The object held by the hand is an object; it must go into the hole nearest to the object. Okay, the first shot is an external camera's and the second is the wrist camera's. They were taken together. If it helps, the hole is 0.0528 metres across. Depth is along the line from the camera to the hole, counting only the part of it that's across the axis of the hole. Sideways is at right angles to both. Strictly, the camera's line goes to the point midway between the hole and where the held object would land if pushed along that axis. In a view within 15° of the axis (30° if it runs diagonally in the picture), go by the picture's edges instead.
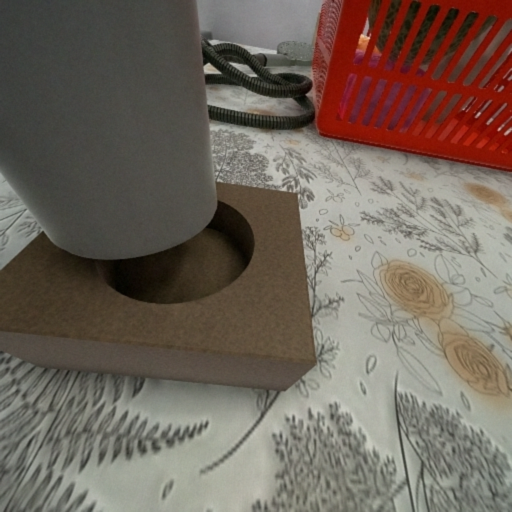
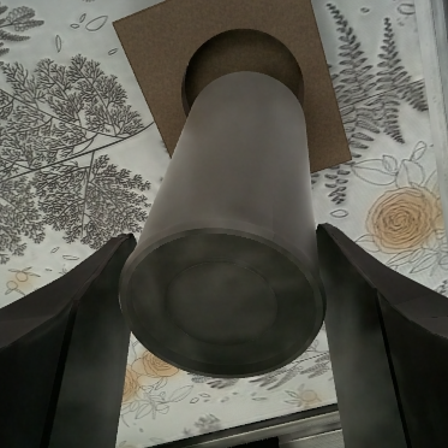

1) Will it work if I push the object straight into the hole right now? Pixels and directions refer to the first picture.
No. Tilt the object's tail end 9° toward the viewer, pivoting on its leading end. Move the object 9.8 mm to the right and 8.4 mm toward the viewer. Then slide it straight in.
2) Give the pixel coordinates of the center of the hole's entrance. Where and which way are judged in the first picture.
[180, 237]
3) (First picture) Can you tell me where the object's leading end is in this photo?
[143, 211]
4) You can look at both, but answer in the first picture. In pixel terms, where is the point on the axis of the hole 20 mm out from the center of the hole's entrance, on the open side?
[171, 187]
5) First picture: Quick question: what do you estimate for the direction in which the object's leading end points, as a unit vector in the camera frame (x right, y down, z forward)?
[-0.02, 0.75, 0.66]
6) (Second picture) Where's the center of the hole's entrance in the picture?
[242, 95]
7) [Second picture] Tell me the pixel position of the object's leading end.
[246, 128]
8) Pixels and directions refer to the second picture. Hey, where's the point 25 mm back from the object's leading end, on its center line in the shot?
[243, 154]
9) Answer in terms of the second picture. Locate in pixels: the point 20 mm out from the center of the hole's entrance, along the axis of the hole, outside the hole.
[243, 105]
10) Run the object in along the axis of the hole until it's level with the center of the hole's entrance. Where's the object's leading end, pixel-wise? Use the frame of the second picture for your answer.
[246, 124]
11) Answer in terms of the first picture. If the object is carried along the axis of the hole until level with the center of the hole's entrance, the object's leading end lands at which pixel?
[148, 227]
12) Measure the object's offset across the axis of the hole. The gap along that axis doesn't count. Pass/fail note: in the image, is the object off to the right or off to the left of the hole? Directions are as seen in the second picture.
Off to the right
